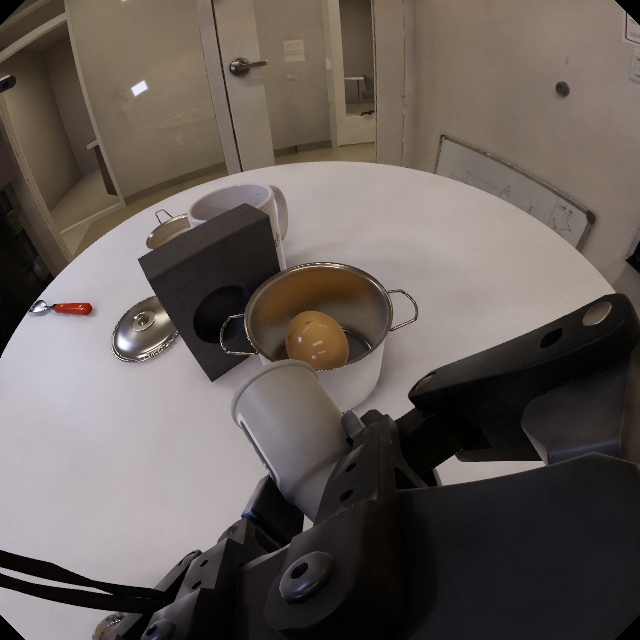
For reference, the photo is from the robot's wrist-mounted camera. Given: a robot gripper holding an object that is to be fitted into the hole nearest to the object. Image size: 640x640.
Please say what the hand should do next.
Tilt the object's rear end 6° right and 10° away from the camera, pivoting on its leading end. Move the object 0.81 cm right and 2.04 cm away from the camera. Then slide it straight in.

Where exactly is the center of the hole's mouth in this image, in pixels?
(224, 315)

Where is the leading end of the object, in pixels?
(274, 395)

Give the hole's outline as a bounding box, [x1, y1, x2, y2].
[193, 285, 253, 343]

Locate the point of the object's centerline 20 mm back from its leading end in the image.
(293, 424)

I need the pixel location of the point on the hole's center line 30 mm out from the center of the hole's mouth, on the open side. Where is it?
(244, 339)

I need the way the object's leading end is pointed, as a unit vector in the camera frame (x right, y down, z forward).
[-0.52, -0.49, 0.70]

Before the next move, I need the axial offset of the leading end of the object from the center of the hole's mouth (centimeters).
8.67 cm

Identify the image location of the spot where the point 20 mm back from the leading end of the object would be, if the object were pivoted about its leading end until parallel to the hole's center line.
(299, 424)

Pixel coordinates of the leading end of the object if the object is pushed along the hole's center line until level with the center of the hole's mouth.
(201, 306)
